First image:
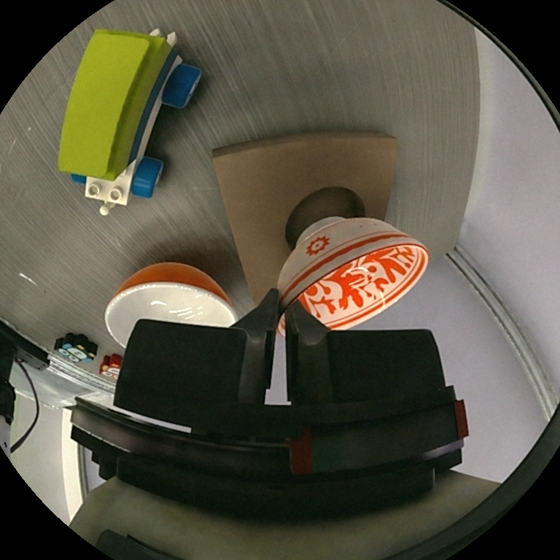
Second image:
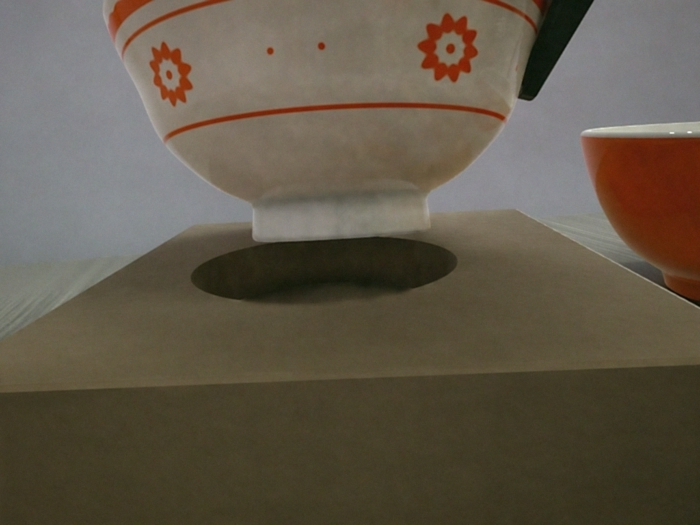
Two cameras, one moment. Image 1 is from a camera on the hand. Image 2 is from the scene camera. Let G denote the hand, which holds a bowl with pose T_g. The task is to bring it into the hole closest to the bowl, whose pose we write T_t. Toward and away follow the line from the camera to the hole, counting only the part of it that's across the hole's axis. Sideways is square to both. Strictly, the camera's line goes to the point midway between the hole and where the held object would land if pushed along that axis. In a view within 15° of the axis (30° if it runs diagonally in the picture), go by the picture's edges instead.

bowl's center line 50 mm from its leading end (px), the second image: (331, 57)
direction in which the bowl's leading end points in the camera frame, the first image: [-0.29, -0.80, 0.52]
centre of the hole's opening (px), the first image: (327, 227)
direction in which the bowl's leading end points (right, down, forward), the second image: [0.06, 1.00, 0.08]
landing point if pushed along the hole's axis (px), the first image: (322, 236)
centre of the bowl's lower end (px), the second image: (342, 236)
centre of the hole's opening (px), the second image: (325, 262)
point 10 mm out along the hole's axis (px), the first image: (333, 234)
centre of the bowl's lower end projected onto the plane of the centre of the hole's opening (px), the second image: (343, 254)
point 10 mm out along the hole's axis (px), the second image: (322, 226)
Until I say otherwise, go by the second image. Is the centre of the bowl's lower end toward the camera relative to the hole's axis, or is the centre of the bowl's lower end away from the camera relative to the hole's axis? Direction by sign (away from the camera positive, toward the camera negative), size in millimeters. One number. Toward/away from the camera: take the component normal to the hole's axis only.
7.9
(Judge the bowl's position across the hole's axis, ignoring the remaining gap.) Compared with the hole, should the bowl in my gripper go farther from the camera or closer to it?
It should go closer to the camera.
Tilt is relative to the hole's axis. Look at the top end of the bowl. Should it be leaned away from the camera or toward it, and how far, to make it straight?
Toward the camera, 9.6 degrees
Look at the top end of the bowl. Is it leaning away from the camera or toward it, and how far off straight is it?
Away from the camera, 9.6 degrees
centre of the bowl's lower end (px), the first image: (324, 240)
